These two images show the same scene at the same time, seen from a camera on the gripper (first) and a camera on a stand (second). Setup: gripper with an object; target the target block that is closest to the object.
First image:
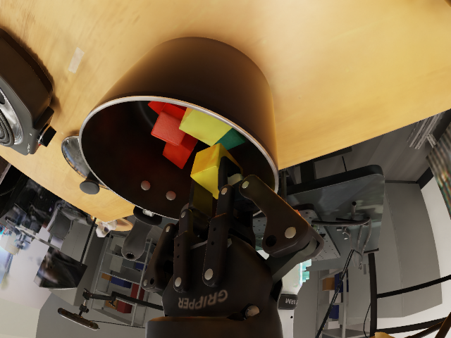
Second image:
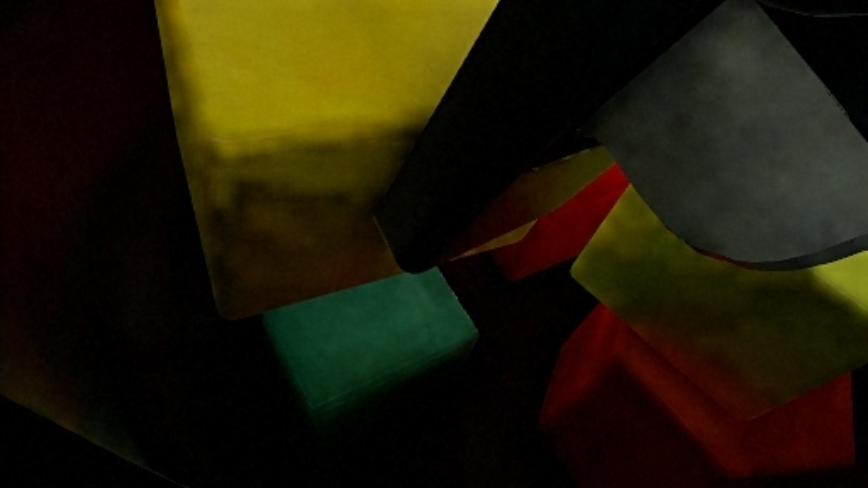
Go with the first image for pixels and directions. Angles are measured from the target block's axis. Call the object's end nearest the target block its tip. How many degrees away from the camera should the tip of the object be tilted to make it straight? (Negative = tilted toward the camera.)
-5.9°
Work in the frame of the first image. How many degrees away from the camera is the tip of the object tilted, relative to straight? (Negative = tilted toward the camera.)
5.9°
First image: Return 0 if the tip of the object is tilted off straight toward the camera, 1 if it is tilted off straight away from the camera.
1
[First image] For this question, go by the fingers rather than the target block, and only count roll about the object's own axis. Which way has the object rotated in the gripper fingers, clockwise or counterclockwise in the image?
Clockwise
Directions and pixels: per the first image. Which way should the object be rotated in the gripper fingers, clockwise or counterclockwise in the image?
Counterclockwise
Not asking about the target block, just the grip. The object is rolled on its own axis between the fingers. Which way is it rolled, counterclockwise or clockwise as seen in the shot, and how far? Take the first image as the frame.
Clockwise, 6.6°
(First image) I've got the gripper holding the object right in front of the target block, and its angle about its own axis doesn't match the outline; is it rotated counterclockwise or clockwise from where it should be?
It's rotated 4.8° clockwise from where it should be.
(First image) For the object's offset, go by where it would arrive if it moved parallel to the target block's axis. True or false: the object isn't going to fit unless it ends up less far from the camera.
True
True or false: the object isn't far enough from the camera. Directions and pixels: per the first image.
False
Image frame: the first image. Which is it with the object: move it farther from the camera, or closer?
Move it closer to the camera, 2.6 mm.
